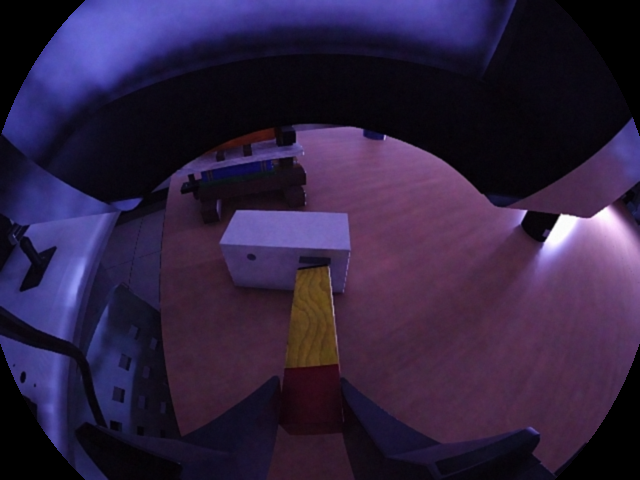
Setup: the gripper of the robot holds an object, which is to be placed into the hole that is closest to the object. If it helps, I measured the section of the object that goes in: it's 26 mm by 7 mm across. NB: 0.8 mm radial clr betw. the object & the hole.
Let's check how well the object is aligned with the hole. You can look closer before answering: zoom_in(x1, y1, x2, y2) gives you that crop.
zoom_in(220, 220, 400, 400)
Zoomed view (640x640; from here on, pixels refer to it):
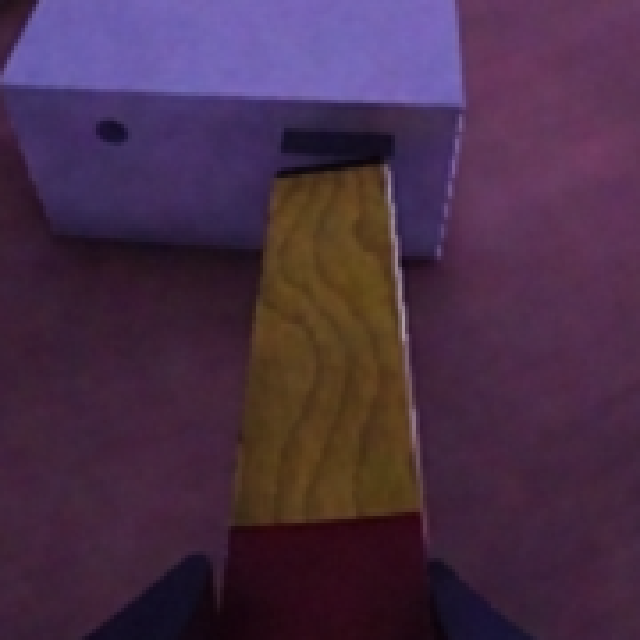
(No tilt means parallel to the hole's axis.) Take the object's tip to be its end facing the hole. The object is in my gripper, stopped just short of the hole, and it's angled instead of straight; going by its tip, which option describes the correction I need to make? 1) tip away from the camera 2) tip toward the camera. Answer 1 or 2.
2
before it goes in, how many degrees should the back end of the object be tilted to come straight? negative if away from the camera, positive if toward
-15.8°
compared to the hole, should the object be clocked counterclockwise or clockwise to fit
clockwise
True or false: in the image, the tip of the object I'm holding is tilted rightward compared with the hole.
False
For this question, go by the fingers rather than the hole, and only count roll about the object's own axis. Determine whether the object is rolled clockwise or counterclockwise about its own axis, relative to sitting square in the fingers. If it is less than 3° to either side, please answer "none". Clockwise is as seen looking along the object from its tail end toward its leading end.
counterclockwise
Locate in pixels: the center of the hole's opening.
[336, 144]
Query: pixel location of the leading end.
[330, 164]
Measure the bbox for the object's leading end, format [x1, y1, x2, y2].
[279, 154, 383, 174]
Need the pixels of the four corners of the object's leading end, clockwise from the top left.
[279, 168], [382, 154], [383, 160], [280, 174]
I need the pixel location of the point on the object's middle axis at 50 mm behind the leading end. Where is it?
[330, 311]
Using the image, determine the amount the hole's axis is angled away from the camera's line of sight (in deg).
47.0°
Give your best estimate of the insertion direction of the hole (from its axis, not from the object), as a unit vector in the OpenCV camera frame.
[0.04, -0.67, 0.74]
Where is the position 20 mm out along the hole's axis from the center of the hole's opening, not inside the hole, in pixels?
[331, 209]
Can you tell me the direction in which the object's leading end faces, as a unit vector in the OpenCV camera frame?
[-0.03, -0.44, 0.90]
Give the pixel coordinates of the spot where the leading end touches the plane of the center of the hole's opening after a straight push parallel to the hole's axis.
[332, 143]
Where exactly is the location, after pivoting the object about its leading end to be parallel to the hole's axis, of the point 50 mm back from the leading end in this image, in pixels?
[316, 354]
